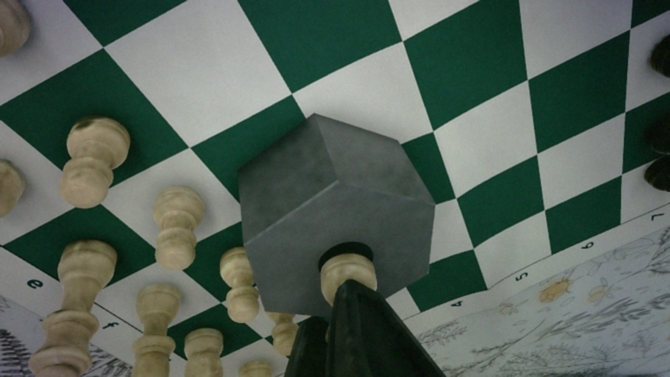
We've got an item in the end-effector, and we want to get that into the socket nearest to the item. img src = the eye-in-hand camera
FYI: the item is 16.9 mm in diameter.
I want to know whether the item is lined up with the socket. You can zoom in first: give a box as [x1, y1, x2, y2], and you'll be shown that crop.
[290, 210, 390, 310]
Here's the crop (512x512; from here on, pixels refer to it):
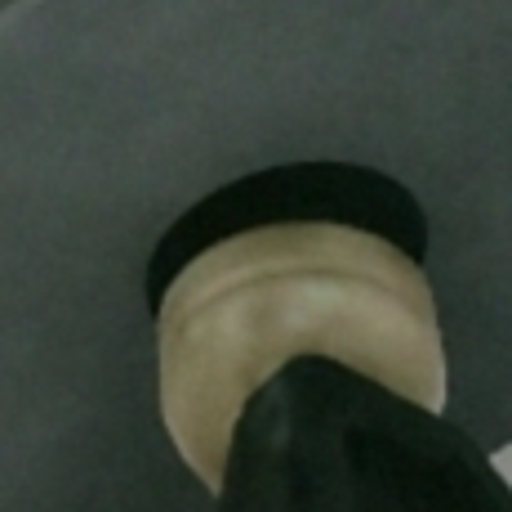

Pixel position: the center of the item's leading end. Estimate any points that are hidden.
(295, 319)

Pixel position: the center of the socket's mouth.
(287, 264)

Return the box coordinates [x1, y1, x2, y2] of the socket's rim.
[145, 161, 426, 360]

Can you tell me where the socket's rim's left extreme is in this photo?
(148, 309)

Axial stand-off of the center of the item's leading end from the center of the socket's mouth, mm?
2.2 mm

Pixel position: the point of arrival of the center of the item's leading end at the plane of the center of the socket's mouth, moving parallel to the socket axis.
(287, 291)

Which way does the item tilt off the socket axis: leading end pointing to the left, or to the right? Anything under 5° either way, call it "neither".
Right

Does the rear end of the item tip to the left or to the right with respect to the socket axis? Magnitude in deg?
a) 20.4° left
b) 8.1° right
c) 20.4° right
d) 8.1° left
d

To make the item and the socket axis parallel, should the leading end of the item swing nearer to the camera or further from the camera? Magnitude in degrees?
Nearer, 6.9°

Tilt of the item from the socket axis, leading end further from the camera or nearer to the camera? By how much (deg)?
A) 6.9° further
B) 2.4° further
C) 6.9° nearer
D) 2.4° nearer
A

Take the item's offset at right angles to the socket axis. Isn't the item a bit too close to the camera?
No

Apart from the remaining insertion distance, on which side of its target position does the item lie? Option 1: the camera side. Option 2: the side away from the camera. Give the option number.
2

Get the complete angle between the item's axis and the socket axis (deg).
10.6°
